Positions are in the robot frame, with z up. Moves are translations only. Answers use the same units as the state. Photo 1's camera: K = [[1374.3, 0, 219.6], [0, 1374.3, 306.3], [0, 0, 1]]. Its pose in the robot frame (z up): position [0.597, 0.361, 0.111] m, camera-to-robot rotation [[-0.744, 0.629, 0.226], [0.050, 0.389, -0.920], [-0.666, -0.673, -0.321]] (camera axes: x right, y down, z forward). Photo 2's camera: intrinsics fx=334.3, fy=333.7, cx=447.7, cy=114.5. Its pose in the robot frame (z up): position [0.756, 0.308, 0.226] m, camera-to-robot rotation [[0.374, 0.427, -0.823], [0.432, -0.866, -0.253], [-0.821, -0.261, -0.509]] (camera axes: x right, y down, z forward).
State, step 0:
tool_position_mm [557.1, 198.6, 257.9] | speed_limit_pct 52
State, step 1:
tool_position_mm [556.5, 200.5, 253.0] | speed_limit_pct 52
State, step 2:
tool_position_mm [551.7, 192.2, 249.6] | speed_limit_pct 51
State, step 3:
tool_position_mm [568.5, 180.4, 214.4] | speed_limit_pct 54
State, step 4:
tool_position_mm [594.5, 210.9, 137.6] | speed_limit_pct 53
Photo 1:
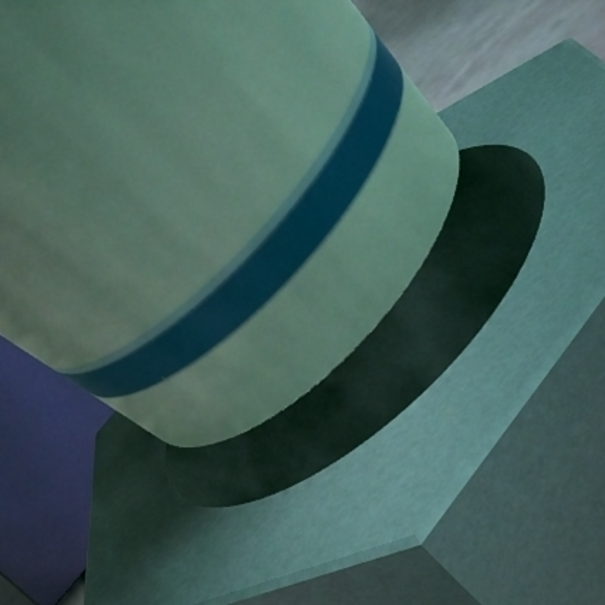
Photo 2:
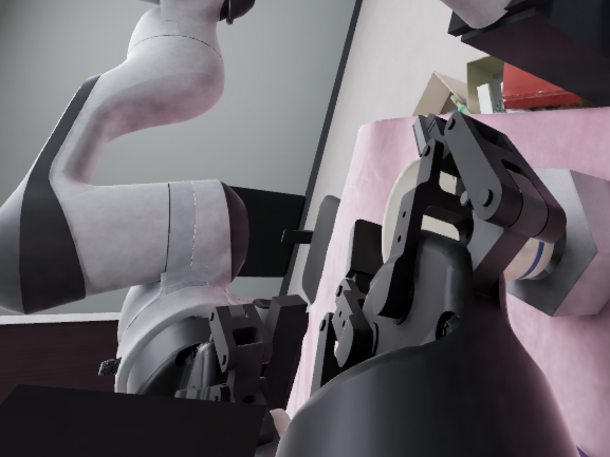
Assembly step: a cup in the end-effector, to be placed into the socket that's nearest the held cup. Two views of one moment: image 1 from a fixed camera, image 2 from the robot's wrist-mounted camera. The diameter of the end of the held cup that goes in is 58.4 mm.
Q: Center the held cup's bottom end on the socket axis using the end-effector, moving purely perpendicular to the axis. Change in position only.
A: [-1.5, 3.1, 0.0]

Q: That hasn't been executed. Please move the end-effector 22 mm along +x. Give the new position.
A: [616.5, 210.9, 137.6]
